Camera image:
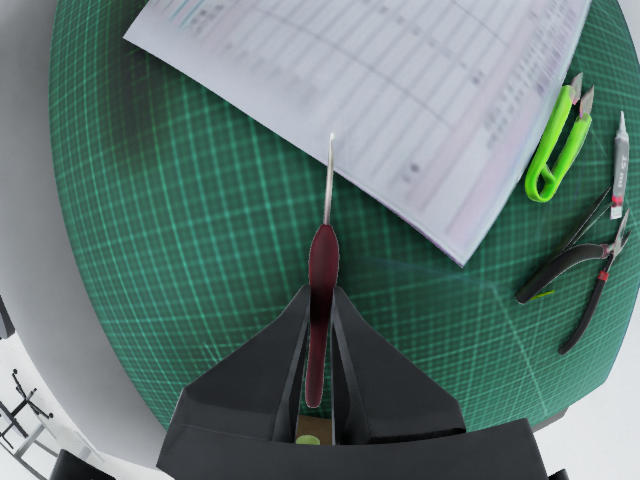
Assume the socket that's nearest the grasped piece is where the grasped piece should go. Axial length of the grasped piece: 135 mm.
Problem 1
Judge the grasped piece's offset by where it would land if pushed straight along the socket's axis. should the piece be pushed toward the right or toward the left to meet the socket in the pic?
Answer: toward the left
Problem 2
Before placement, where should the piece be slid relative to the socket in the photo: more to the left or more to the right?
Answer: It should be slid more to the left.
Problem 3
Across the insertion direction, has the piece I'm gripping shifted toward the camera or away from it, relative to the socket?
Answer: It has shifted away from the camera.
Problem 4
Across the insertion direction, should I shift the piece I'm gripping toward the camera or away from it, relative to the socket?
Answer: I should shift it toward the camera.
